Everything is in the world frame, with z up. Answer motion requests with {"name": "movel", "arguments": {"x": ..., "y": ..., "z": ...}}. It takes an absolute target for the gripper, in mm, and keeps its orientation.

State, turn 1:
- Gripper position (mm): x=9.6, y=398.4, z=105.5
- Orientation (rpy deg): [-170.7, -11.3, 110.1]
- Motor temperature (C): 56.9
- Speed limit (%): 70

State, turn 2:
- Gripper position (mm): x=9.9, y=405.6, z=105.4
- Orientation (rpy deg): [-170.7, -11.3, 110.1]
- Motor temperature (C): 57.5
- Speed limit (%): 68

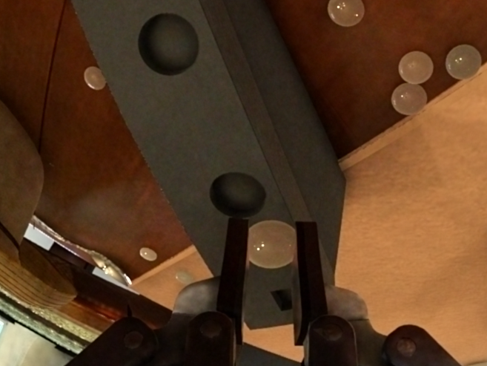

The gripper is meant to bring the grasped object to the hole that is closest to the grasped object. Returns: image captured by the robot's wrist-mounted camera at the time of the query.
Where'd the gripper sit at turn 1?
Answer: x=9.6, y=398.4, z=105.5

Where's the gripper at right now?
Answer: x=9.9, y=405.6, z=105.4
